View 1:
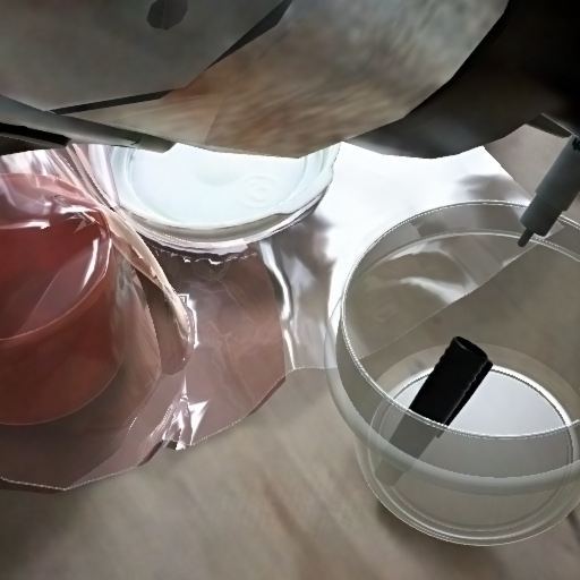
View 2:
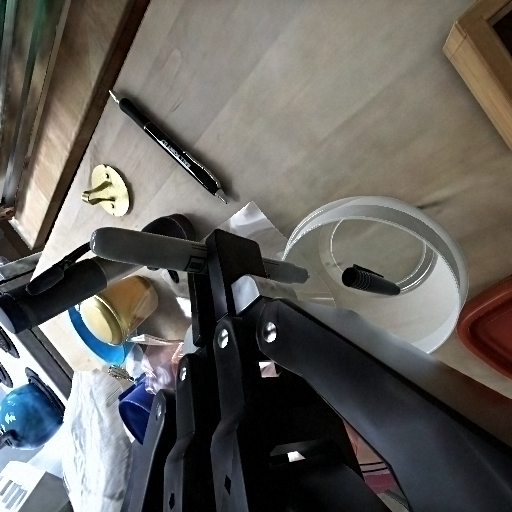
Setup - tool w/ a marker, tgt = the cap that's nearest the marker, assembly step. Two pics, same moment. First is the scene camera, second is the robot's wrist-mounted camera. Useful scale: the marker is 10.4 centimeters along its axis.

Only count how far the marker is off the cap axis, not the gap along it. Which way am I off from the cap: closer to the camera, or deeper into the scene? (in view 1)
Closer to the camera.
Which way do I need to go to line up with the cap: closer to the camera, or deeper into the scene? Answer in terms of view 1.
Deeper into the scene.
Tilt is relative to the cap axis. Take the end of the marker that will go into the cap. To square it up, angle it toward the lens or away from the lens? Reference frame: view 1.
Toward the lens
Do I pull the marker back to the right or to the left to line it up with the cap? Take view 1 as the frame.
right
